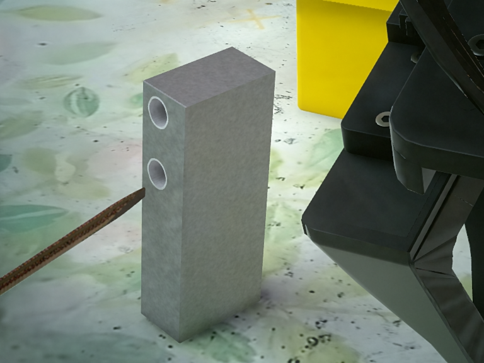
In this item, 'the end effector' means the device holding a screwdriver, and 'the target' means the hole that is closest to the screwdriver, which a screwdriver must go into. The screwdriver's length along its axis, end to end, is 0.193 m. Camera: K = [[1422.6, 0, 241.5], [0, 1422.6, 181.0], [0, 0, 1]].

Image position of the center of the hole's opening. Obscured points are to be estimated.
(157, 173)
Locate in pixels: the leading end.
(144, 191)
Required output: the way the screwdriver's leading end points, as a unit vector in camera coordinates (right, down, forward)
[0.74, -0.51, 0.44]
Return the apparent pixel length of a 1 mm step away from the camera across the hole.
1.5
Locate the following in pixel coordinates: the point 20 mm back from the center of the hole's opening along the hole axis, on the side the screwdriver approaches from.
(113, 192)
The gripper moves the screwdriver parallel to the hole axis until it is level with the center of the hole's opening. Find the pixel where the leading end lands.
(152, 188)
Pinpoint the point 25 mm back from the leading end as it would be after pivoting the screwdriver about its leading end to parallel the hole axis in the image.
(90, 215)
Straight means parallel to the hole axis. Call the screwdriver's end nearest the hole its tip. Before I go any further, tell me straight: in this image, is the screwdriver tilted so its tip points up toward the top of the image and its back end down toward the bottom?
Yes
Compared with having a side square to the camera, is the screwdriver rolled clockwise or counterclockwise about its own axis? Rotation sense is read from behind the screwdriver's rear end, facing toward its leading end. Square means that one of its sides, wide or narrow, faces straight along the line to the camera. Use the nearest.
Counterclockwise
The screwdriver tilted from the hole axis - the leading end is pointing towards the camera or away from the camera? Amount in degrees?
8° towards
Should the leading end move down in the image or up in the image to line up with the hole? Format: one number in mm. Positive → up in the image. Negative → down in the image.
4.2
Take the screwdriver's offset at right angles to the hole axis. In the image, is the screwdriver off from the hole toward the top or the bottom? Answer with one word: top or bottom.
bottom
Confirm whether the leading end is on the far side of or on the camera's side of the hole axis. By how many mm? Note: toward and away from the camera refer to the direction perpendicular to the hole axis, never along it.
7.2 mm to the far side
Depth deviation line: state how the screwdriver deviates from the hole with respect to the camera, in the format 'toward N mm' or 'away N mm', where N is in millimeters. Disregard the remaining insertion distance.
away 7.2 mm
